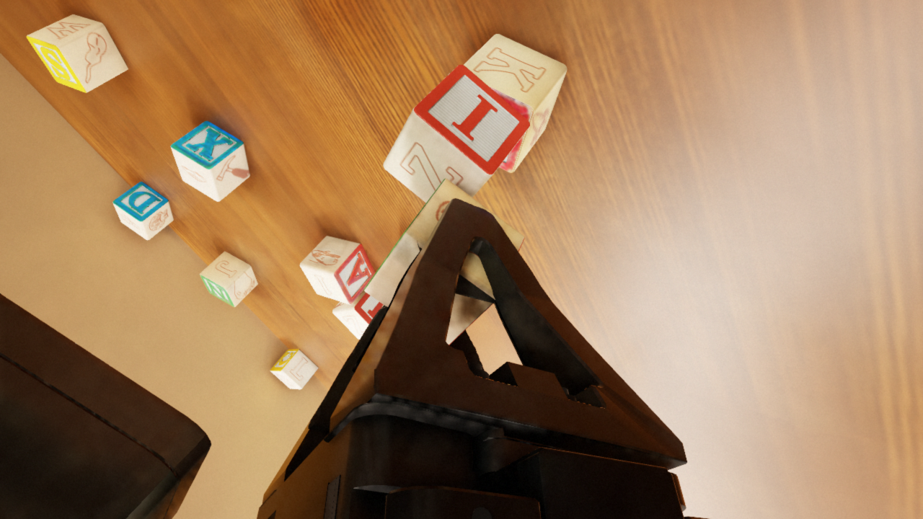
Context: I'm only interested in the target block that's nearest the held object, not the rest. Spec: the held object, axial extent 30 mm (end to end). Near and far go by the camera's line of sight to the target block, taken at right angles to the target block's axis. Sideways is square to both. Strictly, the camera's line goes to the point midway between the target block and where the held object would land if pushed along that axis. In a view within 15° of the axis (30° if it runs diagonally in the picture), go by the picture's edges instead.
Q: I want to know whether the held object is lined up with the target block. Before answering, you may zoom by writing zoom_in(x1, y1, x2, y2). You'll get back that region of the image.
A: zoom_in(340, 90, 660, 410)
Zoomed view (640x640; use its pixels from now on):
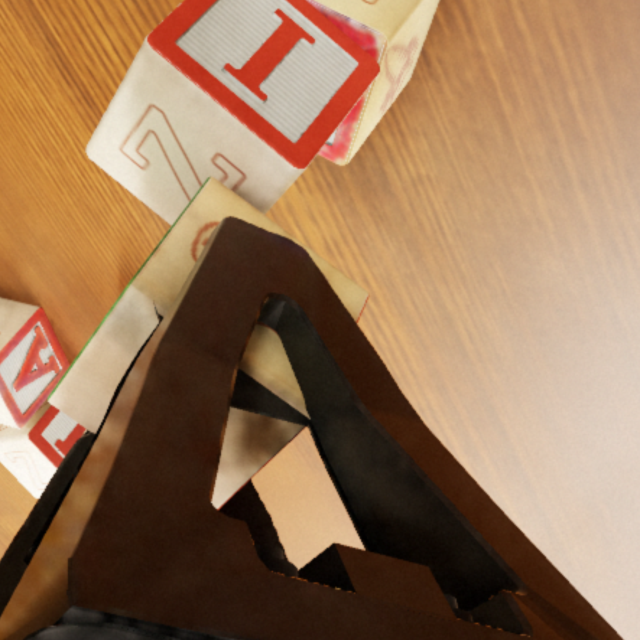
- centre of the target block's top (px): (183, 162)
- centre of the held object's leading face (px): (244, 289)
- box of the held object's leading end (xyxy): [128, 170, 373, 393]
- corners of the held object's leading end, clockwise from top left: (213, 170), (373, 289), (272, 393), (128, 289)
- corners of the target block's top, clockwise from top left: (143, 38), (302, 172), (218, 266), (80, 154)
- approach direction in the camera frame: [0.48, -0.67, 0.56]
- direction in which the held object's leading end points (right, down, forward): [0.33, -0.59, 0.74]
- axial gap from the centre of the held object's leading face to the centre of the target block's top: 6.1 mm
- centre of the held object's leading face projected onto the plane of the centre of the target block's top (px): (262, 265)
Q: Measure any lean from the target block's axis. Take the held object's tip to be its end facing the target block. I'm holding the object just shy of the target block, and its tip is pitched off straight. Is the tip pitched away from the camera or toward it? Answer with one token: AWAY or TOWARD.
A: AWAY
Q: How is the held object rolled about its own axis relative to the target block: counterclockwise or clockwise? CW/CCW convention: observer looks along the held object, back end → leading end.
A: counterclockwise
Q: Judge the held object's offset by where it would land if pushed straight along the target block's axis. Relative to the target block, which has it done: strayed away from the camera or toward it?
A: away
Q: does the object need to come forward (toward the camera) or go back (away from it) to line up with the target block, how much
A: forward, 7.5 mm
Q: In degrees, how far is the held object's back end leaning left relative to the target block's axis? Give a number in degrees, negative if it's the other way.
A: -3
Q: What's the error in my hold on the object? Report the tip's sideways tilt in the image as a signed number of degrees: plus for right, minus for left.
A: -3°
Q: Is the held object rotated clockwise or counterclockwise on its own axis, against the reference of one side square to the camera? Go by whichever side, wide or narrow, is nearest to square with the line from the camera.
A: clockwise
